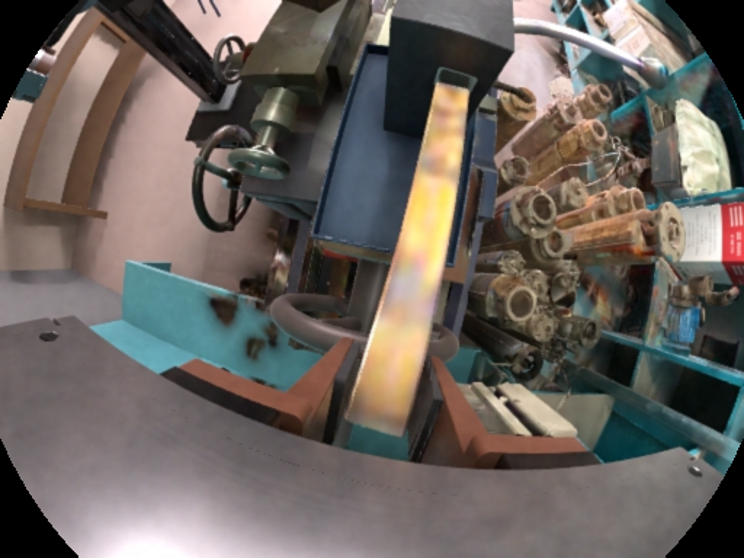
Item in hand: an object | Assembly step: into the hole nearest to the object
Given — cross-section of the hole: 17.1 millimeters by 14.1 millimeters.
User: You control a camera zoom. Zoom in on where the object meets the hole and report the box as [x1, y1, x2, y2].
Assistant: [350, 60, 520, 230]
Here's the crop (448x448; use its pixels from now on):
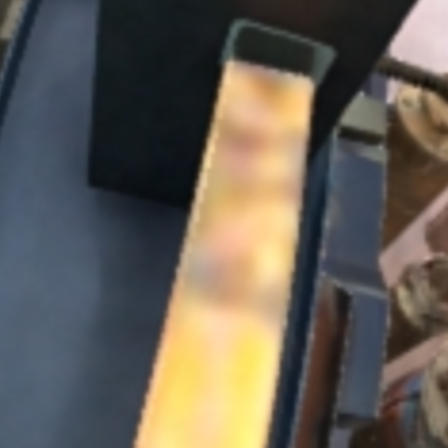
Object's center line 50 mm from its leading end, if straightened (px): (217,332)
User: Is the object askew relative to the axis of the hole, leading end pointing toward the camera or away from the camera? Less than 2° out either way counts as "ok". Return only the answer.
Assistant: Away
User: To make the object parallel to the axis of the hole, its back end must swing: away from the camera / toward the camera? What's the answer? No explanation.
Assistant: Away
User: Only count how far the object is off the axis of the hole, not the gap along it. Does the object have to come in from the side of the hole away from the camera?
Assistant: No
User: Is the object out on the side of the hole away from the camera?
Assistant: No
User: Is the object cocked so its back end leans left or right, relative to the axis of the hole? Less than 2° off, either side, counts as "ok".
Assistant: ok
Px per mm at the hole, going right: 5.3
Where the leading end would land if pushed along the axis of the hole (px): (273,43)
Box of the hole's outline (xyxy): [226, 23, 329, 90]
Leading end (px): (265,88)
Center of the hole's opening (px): (276,57)
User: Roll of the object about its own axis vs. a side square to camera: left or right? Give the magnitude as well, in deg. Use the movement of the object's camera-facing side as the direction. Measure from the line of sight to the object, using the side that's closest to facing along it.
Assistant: Right, 3.0°
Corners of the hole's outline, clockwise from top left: (240,23), (329,50), (308,90), (226,65)
